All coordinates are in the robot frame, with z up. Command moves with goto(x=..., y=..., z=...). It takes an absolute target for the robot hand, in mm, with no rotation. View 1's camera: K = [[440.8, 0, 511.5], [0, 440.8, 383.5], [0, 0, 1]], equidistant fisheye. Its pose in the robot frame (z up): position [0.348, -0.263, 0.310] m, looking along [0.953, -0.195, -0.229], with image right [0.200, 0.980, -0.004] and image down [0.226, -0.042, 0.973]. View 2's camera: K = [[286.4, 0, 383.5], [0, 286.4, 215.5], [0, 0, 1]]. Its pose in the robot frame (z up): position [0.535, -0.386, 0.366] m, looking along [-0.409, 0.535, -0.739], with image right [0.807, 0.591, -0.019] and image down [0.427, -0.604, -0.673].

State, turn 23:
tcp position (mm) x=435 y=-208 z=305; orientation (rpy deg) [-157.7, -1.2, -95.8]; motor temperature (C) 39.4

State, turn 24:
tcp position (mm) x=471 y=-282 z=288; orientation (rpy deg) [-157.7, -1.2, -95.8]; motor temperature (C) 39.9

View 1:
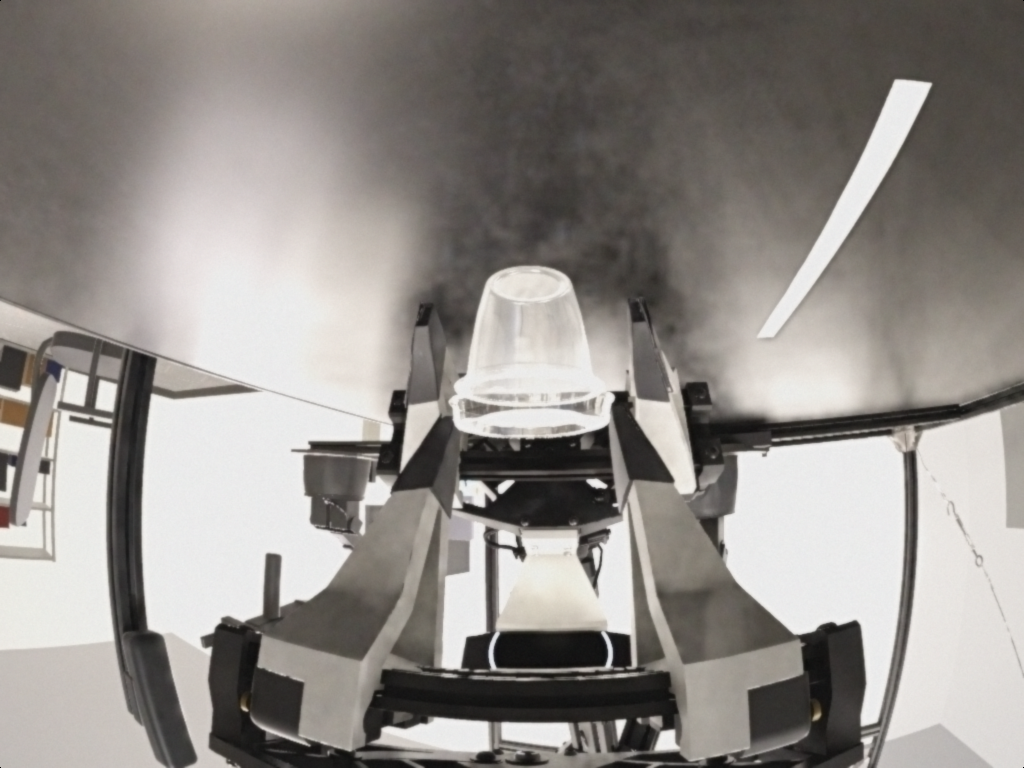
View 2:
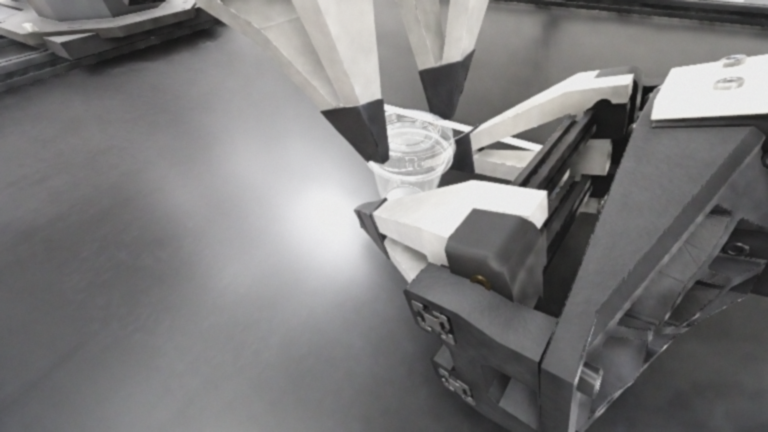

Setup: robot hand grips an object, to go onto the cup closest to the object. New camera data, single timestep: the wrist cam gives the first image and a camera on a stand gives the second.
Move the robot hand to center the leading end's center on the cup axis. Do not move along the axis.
goto(x=473, y=-283, z=288)
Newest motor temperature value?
39.9 C
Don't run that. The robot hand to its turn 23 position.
goto(x=435, y=-208, z=305)
